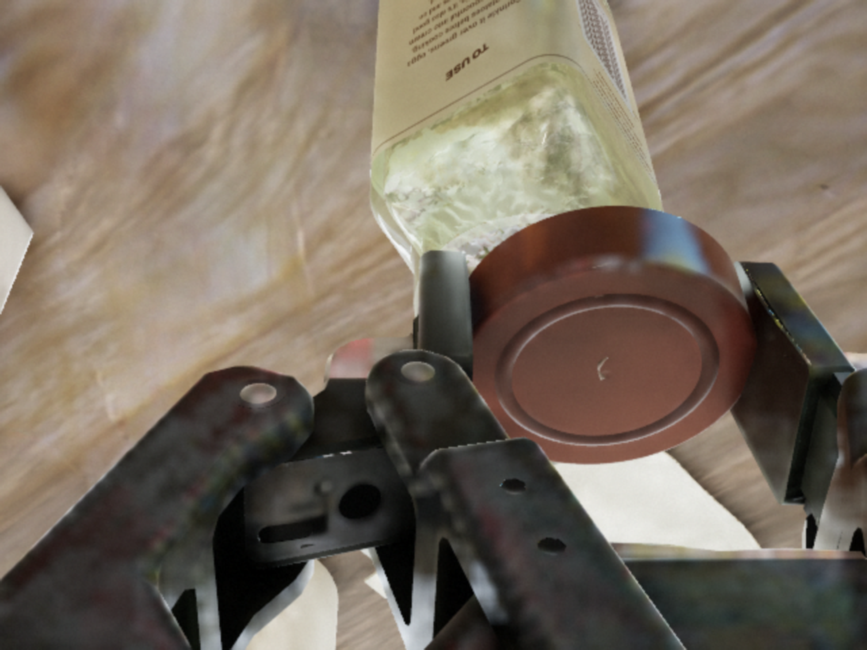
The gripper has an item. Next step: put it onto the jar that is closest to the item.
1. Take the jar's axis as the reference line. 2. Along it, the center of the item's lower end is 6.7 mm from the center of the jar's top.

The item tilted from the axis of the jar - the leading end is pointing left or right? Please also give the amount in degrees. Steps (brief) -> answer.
Leading end at [596, 316]
10 mm back along its center line: [603, 363]
If it were straight, that would be at [604, 363]
The difference has a component of 0.4 px left
At about 6.69 px/mm, that's 0.4 / 6.69 = 0.1 mm
Its back end leans asin(0.1 / 10) = 1° that way, so its leading end points right
Final answer: right, 1 deg

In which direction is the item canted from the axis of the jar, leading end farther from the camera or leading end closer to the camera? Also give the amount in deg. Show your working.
Leading end at [596, 316]
10 mm back along its center line: [603, 363]
If it were straight, that would be at [604, 363]
The difference has a component of 0.3 px farther from the camera
At about 4.43 px/mm, that's 0.3 / 4.43 = 0.1 mm
Its back end leans asin(0.1 / 10) = 1° that way, so its leading end points closer to the camera
Final answer: closer, 1 deg

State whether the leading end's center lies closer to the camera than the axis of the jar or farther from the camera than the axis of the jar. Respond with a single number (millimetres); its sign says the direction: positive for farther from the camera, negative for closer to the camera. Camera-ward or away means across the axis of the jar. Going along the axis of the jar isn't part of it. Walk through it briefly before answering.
Leading end at [596, 316], jar at [530, 304]
Gap along the axis ≈ 6.7 mm
Pushed straight on, it lands at [591, 287]
Its miss has a component of 8.3 px closer to the camera
Scale that way ≈ 4.39 px/mm
Offset = 8.3 / 4.39 = 1.9 mm
Final answer: -1.9

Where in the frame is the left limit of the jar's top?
[415, 320]

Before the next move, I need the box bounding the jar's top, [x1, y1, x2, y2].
[414, 213, 647, 382]

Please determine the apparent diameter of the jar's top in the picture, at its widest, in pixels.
233 px

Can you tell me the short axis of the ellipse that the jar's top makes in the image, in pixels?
166 px

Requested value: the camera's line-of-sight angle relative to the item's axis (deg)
46 deg

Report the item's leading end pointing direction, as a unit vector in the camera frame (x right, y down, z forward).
[-0.01, -0.71, 0.70]

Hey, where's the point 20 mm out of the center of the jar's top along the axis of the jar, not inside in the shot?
[540, 396]

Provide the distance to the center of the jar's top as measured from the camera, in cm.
17.3 cm

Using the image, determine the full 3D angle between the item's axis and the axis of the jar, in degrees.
0 deg
